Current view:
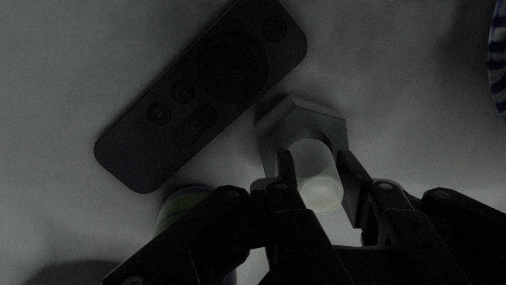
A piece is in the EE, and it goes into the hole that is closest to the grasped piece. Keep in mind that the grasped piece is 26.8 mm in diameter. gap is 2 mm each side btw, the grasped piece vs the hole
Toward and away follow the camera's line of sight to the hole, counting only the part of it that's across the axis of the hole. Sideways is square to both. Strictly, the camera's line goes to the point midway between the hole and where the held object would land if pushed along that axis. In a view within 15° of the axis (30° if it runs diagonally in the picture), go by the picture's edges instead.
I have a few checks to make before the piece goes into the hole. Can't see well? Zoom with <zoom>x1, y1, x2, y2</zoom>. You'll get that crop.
<zoom>220, 80, 350, 210</zoom>
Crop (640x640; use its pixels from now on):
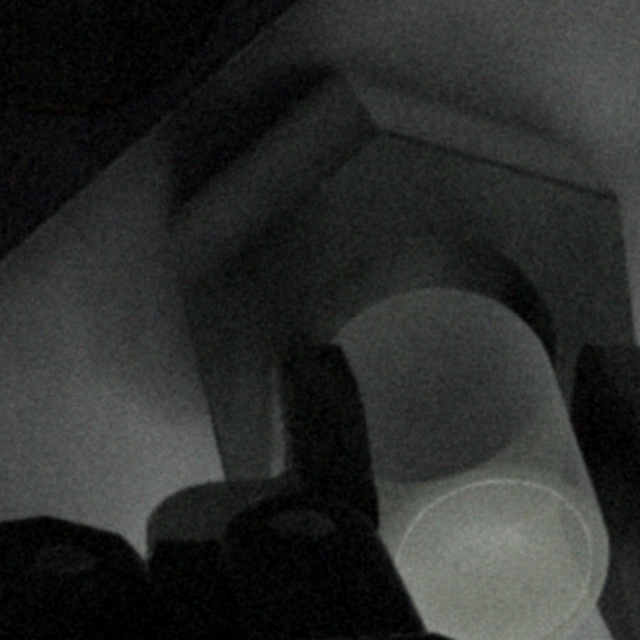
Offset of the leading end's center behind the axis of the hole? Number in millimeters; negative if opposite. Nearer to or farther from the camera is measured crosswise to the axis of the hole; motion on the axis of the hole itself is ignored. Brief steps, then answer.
Leading end at (431, 398), hole at (421, 363)
Gap along the axis ≈ 4.7 mm
Pushed straight in, it lands at (422, 380)
Its miss has a component of 15.5 px away from the viewer
Scale that way ≈ 7.83 px/mm
Offset = 15.5 / 7.83 = 2.0 mm
=> 2.0
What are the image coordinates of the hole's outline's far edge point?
(473, 468)
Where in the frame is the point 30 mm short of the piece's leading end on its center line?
(480, 540)
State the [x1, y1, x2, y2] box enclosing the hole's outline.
[285, 236, 555, 483]
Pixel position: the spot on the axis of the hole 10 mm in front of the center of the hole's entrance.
(440, 402)
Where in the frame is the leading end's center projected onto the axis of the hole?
(430, 381)
